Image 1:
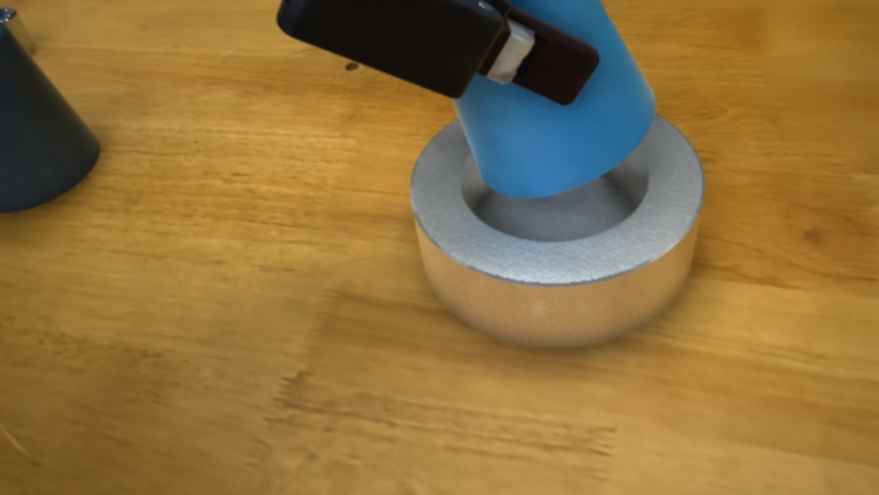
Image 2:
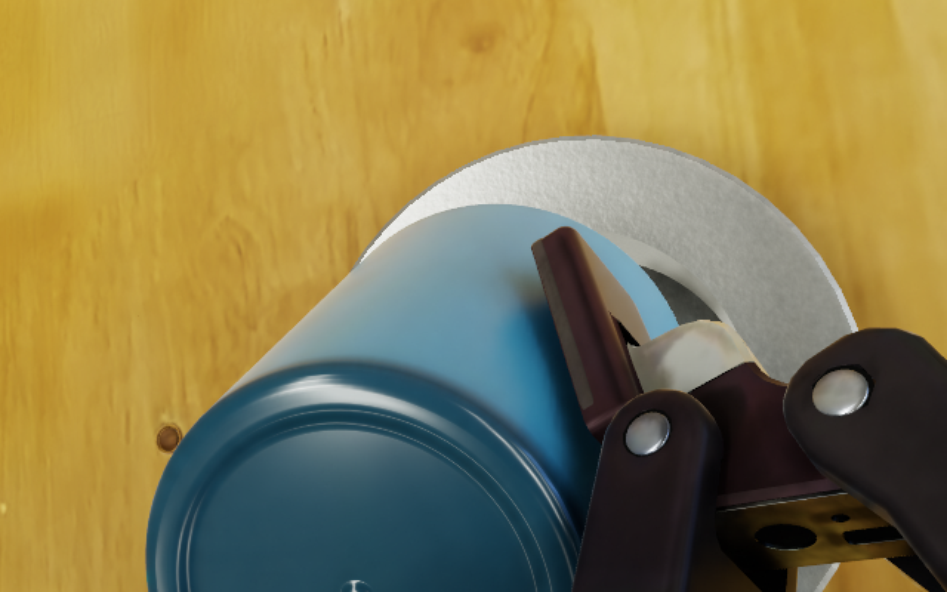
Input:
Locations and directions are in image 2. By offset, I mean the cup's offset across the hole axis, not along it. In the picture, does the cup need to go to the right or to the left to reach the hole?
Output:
It needs to go to the right.
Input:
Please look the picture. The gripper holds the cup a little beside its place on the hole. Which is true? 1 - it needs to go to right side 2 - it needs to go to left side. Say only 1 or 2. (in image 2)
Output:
1
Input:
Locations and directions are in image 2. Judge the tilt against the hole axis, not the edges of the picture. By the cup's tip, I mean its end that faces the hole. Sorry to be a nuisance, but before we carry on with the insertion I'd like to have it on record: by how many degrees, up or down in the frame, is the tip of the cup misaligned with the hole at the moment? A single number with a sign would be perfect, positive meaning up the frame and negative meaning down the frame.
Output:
+21°
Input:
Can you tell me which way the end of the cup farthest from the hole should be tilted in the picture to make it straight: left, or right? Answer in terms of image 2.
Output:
Left
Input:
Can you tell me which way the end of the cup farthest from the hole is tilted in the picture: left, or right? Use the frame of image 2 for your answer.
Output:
Right
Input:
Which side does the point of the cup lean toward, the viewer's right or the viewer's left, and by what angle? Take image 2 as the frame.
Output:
The viewer's left, 4°
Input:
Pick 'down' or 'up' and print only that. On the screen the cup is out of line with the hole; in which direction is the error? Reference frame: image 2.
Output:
up
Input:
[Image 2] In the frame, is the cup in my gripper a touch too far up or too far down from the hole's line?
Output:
up
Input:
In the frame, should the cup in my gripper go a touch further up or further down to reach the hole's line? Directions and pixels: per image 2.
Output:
down
